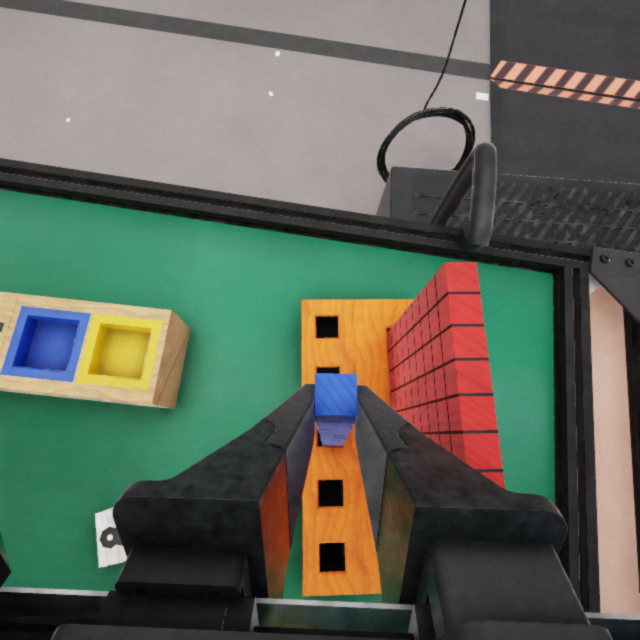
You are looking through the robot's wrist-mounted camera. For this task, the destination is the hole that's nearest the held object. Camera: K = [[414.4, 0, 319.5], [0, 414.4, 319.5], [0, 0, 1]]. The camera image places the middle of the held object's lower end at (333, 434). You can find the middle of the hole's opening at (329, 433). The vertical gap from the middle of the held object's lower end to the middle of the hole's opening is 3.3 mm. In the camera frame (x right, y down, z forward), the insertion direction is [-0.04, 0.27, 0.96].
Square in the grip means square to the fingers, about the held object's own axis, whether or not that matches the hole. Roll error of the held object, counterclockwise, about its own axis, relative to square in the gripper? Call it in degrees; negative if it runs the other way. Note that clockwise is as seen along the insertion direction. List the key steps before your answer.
Across its leading end, its midline runs from (322, 434) to (344, 434)
Square in the fingers, that would run from (322, 433) to (344, 434)
So it's rolled about 0°
Final answer: 0

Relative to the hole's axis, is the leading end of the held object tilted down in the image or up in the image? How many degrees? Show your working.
Leading end at (333, 434)
50 mm back along its center line: (333, 425)
If it were straight, that would be at (339, 433)
The difference has a component of 8.2 px up in the image
At about 1.96 px/mm, that's 8.2 / 1.96 = 4.2 mm
Its back end leans asin(4.2 / 50) = 5° that way, so its leading end points down in the image
Final answer: 5° down

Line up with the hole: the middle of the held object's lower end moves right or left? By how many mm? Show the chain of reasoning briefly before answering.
Leading end at (333, 434), hole at (329, 433)
Gap along the axis ≈ 3.3 mm
Pushed straight in, it lands at (332, 434)
Its miss has a component of 3.2 px right
Scale that way ≈ 1.54 px/mm
Offset = 3.2 / 1.54 = 2.1 mm
Final answer: 2.1 mm left

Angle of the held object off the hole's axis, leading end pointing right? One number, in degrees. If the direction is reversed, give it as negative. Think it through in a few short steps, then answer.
Leading end at (333, 434)
50 mm back along its center line: (333, 425)
If it were straight, that would be at (339, 433)
The difference has a component of 6.1 px left
At about 1.89 px/mm, that's 6.1 / 1.89 = 3.2 mm
Its back end leans asin(3.2 / 50) = 4° that way, so its leading end points right
Final answer: 4
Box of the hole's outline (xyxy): [316, 420, 342, 447]
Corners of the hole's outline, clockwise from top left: (316, 421), (341, 420), (342, 446), (317, 447)
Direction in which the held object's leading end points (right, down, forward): [0.02, 0.35, 0.94]
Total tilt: 6°
